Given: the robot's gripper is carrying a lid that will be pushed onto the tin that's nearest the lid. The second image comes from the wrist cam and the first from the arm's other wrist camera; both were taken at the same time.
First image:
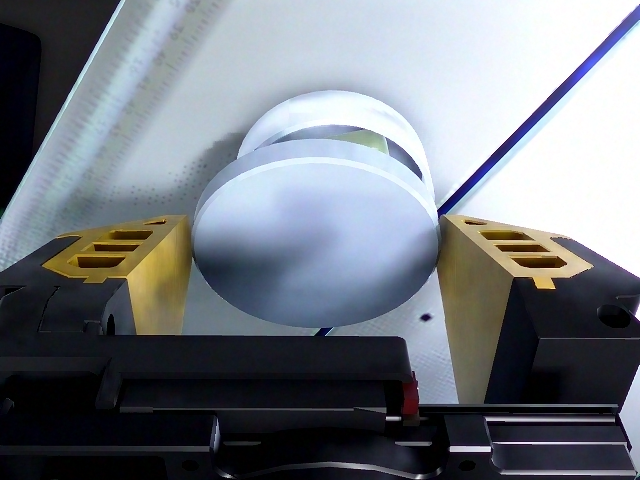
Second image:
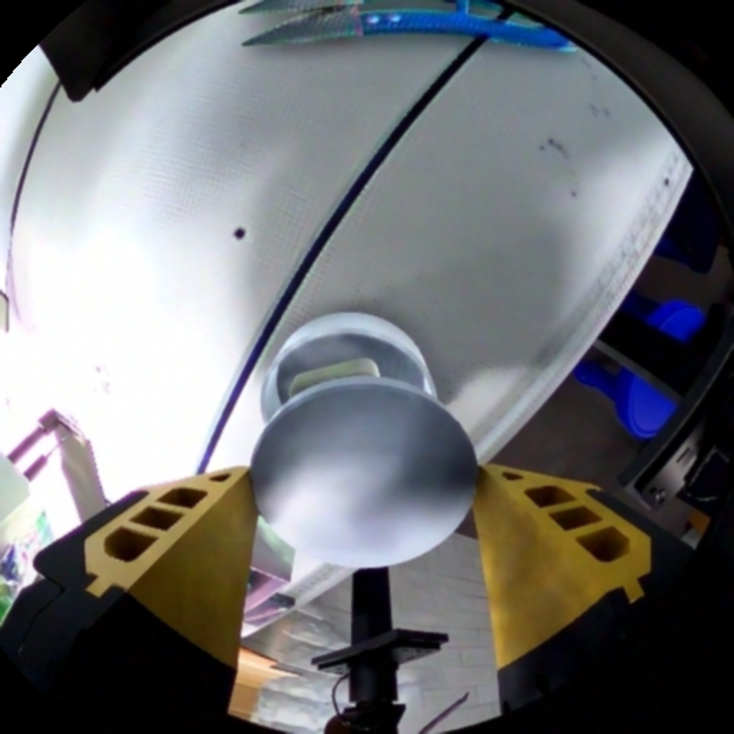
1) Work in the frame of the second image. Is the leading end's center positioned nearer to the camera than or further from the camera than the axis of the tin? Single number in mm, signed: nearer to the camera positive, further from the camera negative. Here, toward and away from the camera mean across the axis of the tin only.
-8.6
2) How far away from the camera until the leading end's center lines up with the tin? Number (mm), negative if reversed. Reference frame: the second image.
-8.6
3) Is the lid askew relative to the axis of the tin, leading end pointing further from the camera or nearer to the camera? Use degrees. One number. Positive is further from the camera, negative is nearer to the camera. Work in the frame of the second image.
10
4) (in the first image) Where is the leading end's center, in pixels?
(316, 234)
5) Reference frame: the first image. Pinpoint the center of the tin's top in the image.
(332, 210)
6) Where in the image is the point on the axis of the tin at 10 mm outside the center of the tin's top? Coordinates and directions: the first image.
(333, 229)
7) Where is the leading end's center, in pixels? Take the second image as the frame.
(363, 481)
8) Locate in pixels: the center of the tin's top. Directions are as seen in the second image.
(347, 414)
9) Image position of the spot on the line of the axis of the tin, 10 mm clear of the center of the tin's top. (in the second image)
(346, 430)
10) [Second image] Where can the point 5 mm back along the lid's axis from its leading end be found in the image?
(364, 490)
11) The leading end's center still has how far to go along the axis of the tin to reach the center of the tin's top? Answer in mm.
24.9 mm
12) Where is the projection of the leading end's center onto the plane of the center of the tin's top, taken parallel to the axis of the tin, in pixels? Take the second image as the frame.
(363, 434)
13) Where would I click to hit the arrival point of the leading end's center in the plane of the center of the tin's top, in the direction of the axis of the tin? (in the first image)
(315, 187)
